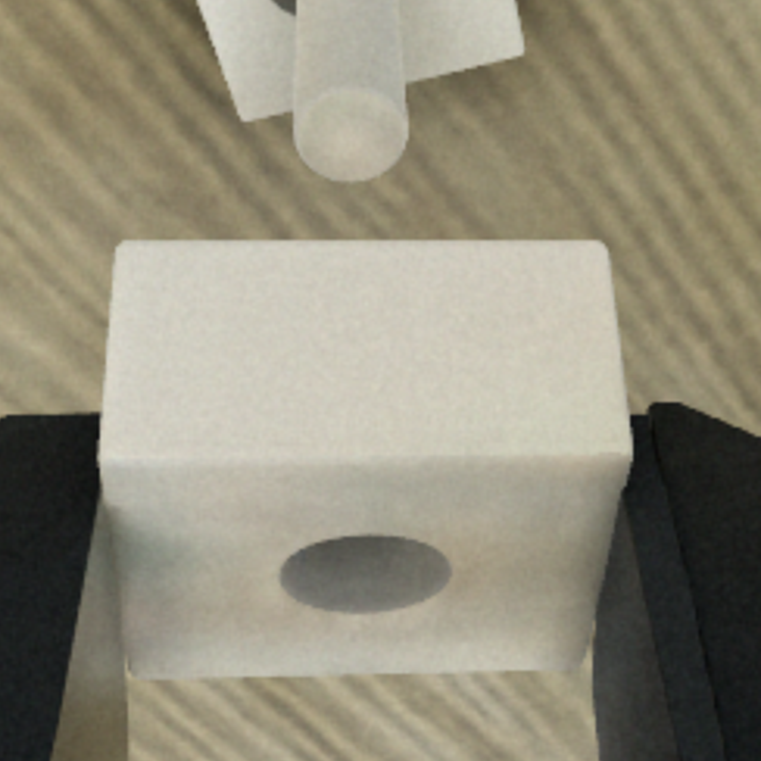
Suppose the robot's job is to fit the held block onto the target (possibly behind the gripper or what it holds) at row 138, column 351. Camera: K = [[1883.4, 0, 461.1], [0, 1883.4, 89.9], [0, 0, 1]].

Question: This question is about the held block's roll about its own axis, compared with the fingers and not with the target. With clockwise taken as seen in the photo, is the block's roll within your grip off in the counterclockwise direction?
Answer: No

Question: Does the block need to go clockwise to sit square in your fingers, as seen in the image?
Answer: No

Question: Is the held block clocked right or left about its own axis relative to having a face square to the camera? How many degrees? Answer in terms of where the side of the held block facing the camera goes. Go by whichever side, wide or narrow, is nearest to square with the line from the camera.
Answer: 2 degrees right

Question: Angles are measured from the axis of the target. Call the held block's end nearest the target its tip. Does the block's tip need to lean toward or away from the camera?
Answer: It needs to lean away from the camera.

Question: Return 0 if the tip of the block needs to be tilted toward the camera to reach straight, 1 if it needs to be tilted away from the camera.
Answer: 1

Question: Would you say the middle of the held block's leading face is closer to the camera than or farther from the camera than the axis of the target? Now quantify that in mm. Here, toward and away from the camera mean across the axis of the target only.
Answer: 1 mm closer

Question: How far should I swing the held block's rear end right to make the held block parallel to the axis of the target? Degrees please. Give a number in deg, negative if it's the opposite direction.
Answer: 1

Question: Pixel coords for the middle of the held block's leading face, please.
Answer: (359, 365)

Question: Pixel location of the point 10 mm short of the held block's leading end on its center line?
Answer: (361, 502)

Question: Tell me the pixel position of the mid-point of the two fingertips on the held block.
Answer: (362, 542)

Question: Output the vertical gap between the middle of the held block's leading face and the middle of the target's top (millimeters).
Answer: 30

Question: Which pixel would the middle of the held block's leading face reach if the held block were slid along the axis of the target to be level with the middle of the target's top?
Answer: (352, 130)

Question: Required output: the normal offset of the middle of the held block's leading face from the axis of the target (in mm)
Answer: 1
